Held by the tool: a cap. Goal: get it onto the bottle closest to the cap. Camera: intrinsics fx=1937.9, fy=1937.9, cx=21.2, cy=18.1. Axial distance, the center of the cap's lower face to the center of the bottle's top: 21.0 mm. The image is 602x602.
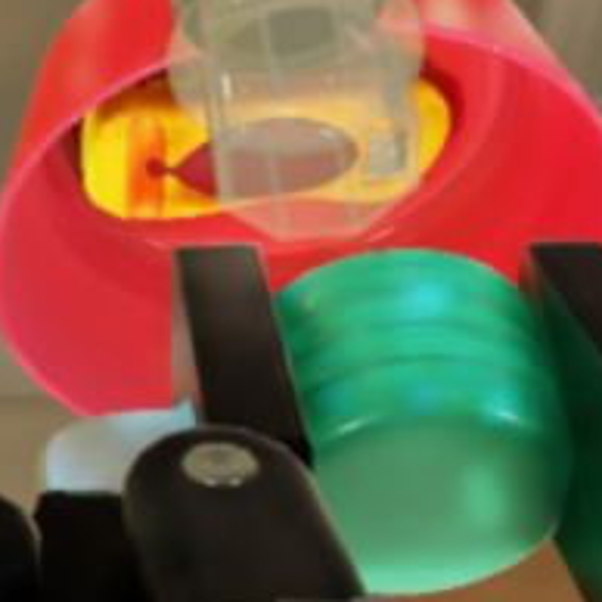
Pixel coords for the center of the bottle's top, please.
[319, 167]
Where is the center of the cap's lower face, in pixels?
[384, 346]
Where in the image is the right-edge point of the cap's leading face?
[535, 317]
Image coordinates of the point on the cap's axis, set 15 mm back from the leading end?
[417, 490]
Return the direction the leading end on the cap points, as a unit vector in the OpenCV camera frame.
[-0.03, -0.64, 0.77]
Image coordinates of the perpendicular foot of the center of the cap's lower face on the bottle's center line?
[356, 340]
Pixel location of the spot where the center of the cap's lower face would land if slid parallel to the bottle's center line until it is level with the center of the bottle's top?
[344, 173]
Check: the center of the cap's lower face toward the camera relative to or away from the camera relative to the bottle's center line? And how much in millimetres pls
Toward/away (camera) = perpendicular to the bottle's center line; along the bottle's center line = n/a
Away, 2 mm
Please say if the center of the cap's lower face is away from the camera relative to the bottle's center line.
Yes
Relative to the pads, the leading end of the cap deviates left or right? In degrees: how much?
Left, 2°
